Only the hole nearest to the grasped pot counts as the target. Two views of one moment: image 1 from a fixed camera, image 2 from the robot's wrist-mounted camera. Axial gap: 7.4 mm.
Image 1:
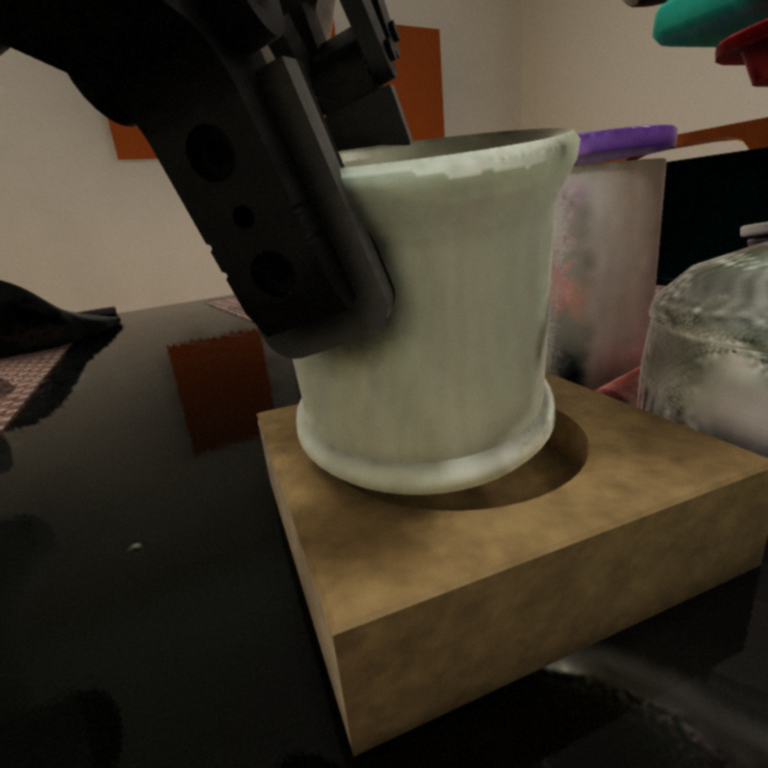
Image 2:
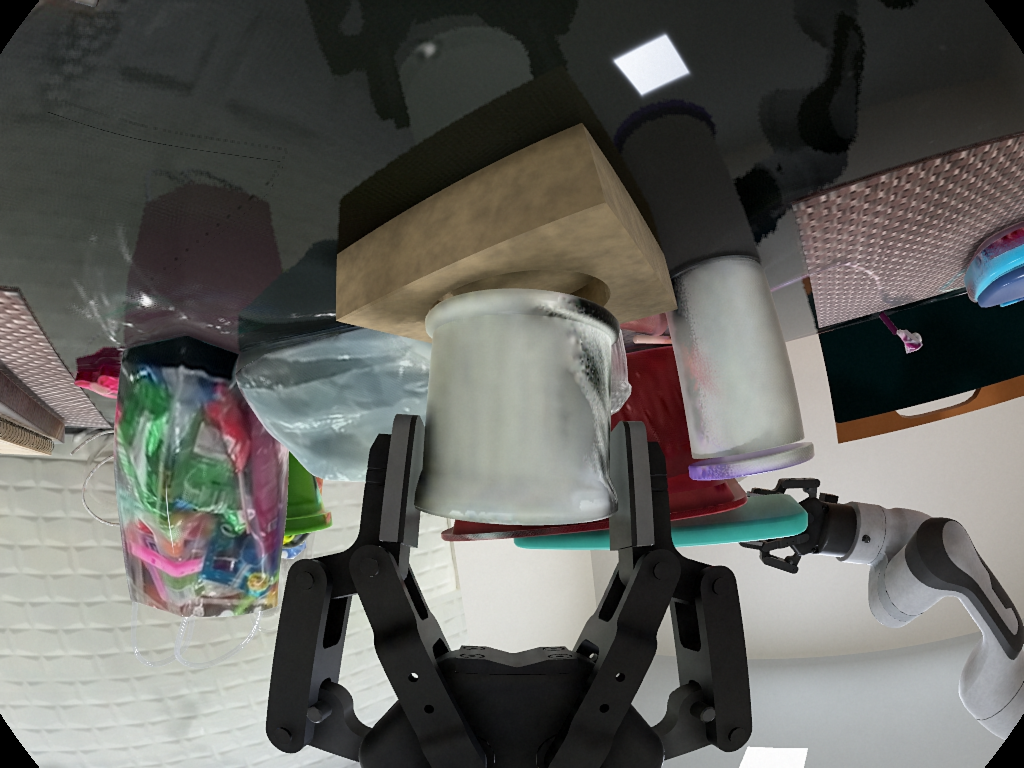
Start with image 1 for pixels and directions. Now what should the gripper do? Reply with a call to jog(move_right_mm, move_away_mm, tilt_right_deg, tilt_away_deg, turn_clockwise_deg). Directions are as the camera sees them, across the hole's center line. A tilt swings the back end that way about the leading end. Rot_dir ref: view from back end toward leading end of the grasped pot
jog(7.4, -0.6, 0, 10, 0)
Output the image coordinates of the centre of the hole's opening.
[452, 436]
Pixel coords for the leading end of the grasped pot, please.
[422, 410]
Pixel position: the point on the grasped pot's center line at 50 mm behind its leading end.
[405, 208]
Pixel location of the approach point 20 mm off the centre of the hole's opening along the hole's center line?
[448, 363]
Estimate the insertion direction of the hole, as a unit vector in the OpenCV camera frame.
[0.10, 0.94, 0.33]
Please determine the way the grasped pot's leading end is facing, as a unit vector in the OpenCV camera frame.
[0.11, 0.86, 0.49]
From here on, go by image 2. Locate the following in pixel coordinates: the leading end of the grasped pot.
[522, 323]
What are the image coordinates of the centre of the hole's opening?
[519, 310]
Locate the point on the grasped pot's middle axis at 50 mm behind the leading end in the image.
[515, 473]
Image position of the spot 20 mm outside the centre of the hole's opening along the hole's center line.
[527, 364]
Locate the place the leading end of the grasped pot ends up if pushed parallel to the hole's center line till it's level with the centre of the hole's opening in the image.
[519, 302]
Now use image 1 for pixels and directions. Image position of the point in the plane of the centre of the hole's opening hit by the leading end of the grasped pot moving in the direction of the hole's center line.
[424, 436]
